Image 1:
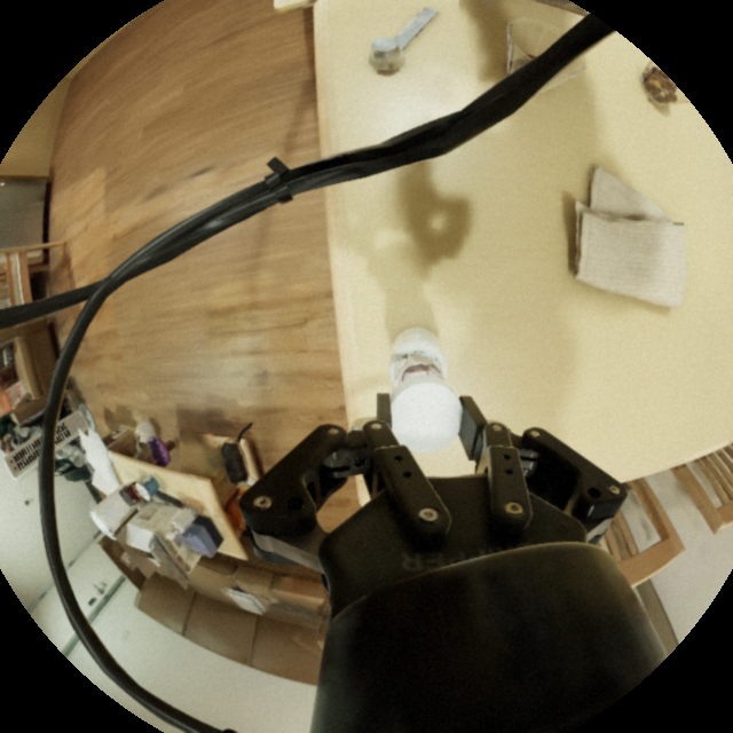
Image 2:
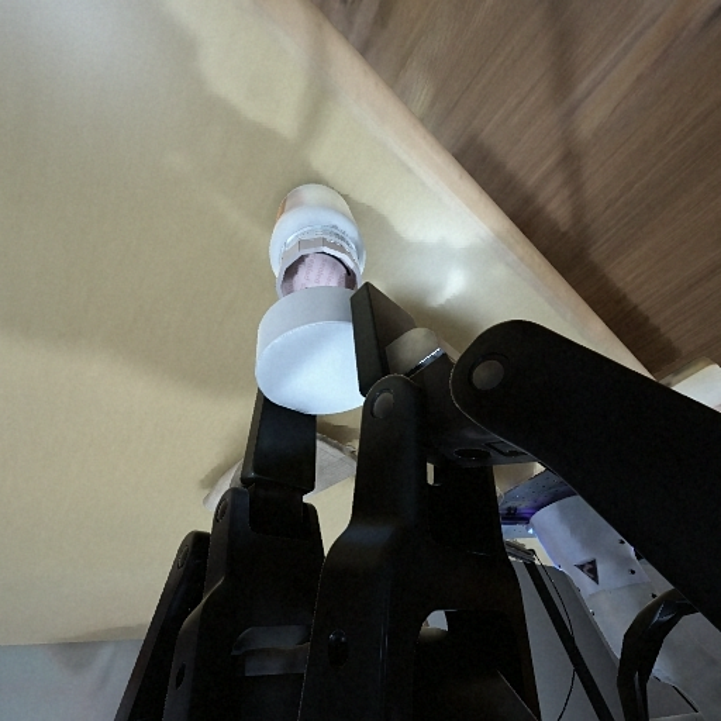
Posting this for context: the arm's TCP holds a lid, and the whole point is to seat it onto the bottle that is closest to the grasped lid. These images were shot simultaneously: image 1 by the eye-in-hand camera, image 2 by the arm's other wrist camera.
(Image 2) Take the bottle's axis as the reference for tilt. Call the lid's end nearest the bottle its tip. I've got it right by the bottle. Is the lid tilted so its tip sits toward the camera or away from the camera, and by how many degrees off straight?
Tip toward the camera, 8°
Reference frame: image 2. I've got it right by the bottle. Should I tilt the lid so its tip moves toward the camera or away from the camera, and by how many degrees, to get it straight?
Tip away from the camera, 8°
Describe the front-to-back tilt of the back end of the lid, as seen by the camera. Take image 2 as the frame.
Leaning away from the camera
